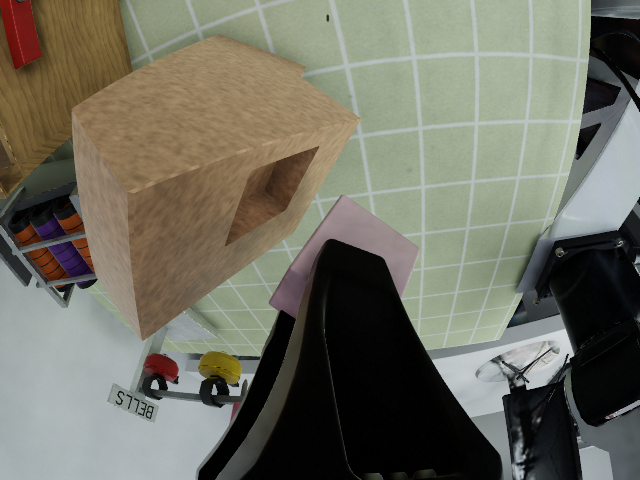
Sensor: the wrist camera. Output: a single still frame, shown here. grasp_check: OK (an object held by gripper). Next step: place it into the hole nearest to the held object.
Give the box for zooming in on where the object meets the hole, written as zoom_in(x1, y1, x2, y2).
zoom_in(140, 110, 410, 380)
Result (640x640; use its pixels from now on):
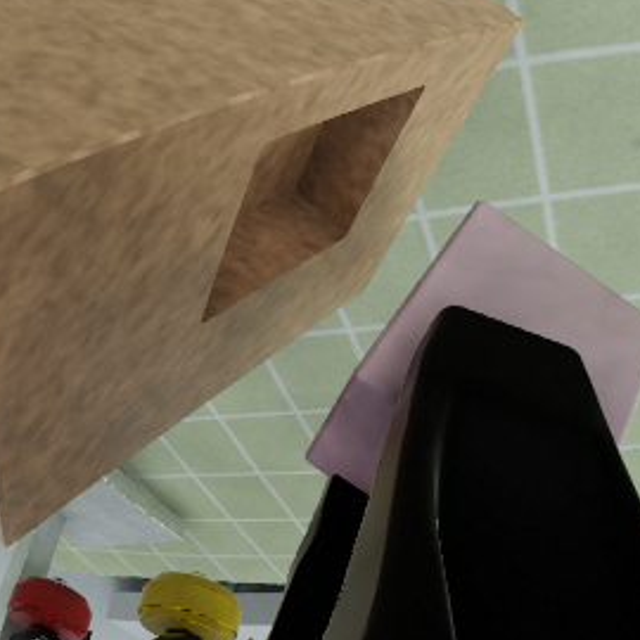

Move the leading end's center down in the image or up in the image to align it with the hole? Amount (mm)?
up, 7.5 mm

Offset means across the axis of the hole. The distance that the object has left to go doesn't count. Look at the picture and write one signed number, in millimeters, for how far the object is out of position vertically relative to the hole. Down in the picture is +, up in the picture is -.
+7.5 mm

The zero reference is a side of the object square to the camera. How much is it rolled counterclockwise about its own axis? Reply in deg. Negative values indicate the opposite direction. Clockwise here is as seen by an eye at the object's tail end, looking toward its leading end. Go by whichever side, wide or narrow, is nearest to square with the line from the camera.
-32

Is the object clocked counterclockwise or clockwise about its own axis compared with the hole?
counterclockwise

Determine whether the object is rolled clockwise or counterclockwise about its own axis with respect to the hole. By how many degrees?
counterclockwise, 13°

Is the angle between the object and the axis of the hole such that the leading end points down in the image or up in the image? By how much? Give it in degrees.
down, 8°

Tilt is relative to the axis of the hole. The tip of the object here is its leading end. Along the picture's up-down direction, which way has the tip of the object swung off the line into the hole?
Downward

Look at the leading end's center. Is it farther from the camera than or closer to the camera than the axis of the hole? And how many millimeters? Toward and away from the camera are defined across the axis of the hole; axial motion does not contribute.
closer, 5.7 mm

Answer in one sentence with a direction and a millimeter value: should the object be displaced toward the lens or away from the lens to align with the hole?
It should be displaced 5.7 mm away from the lens.

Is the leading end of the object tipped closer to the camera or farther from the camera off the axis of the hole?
closer

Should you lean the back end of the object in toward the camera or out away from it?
toward
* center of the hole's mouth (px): [313, 200]
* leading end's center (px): [386, 333]
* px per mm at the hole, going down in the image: 6.1
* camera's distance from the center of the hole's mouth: 11.8 cm
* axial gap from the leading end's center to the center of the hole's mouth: 24.5 mm
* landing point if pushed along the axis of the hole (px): [271, 227]
